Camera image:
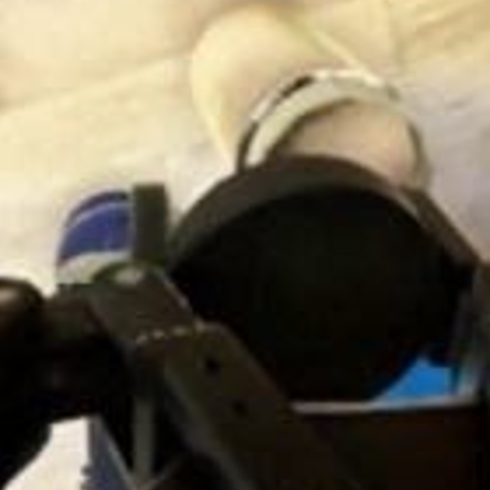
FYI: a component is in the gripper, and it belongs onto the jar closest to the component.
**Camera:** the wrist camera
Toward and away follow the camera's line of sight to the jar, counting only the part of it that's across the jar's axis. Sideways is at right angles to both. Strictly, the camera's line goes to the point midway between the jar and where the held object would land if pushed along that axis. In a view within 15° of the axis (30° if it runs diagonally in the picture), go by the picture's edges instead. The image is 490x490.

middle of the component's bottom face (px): (296, 278)
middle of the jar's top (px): (345, 182)
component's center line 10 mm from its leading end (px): (305, 308)
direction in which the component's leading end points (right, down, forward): [-0.02, -0.40, 0.92]
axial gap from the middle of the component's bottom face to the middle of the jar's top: 38.3 mm
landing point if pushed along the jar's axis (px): (255, 192)
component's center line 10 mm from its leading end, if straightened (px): (310, 307)
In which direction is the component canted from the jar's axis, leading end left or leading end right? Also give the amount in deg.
4° right
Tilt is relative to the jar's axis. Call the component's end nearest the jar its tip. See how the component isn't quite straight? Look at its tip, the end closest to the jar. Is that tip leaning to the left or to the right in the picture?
Right
